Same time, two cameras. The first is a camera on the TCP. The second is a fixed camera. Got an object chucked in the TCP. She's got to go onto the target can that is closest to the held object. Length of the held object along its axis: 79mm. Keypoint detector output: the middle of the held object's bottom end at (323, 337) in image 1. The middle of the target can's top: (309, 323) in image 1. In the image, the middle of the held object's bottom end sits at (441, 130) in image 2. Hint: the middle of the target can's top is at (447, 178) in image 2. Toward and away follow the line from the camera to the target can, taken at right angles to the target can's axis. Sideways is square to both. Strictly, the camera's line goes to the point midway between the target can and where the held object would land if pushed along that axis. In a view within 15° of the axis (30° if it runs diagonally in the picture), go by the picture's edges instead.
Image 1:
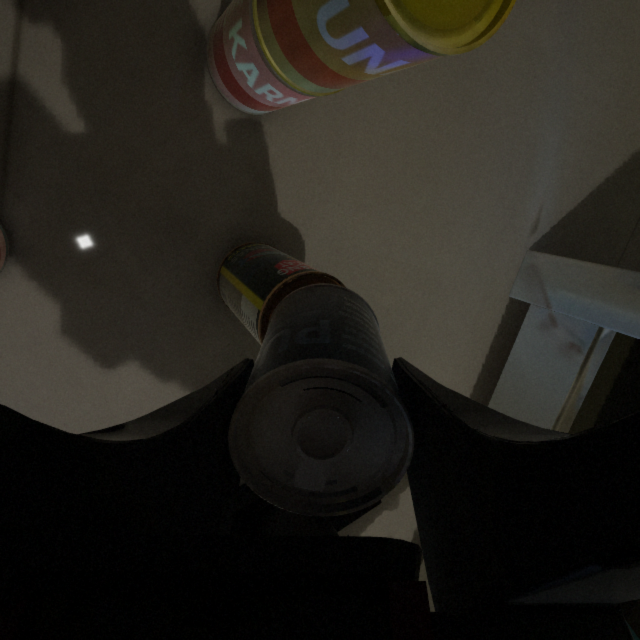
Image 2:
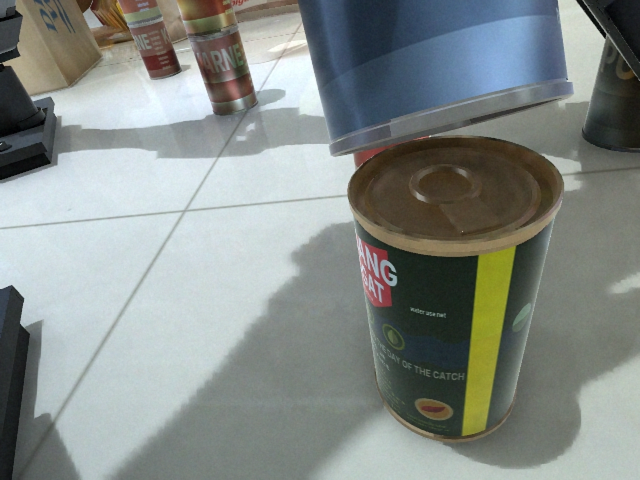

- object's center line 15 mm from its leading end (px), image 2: (429, 65)
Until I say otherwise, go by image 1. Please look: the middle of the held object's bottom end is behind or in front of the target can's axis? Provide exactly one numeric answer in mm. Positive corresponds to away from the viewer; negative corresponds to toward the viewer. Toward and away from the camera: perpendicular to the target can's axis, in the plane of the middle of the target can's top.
2
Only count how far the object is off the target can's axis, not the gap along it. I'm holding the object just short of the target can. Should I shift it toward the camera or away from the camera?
I should shift it toward the camera.
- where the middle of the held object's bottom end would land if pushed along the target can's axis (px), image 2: (440, 181)
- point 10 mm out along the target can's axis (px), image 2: (448, 142)
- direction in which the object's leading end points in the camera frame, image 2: [0.23, 0.96, 0.16]
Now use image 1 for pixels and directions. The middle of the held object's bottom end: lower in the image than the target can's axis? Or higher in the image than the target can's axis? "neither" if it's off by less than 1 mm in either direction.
lower
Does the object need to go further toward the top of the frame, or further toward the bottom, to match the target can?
Further toward the top
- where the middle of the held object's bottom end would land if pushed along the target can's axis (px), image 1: (310, 327)
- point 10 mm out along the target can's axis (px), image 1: (318, 330)
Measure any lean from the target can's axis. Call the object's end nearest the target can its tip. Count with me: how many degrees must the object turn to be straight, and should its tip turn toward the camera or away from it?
22 degrees, toward the camera.
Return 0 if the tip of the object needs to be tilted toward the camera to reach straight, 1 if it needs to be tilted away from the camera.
0
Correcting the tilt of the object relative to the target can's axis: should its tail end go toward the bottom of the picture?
no
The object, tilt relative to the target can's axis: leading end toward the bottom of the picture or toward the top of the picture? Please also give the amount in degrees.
up, 18°
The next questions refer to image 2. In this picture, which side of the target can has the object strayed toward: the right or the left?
It has strayed toward the left.
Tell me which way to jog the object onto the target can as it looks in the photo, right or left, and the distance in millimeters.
Right, 2 millimeters
